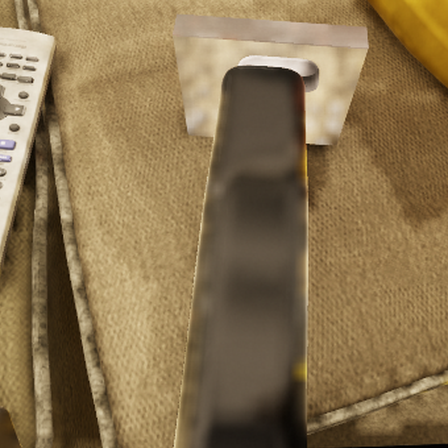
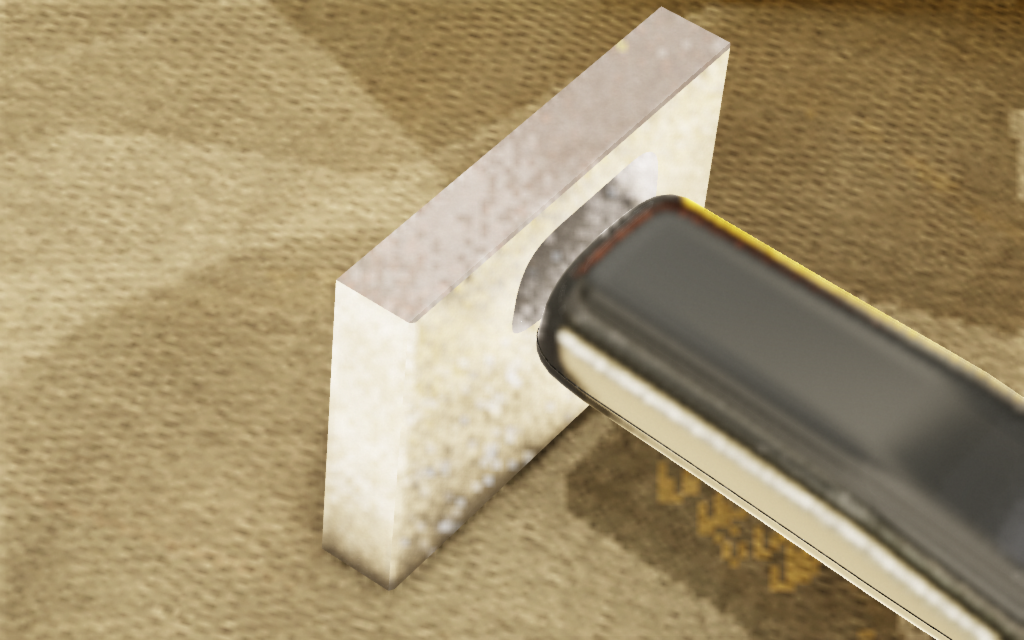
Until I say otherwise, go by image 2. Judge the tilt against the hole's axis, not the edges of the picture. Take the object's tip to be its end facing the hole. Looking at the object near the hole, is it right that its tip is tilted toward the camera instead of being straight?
Yes

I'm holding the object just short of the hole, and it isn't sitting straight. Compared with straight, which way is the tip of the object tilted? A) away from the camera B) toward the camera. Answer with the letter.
B

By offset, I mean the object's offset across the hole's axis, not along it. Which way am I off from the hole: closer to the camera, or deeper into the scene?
Closer to the camera.

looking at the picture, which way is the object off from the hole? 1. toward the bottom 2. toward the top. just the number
1

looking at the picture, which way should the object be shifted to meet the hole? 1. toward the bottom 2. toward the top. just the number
2

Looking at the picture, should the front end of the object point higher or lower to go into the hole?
lower

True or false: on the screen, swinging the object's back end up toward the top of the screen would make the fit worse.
False
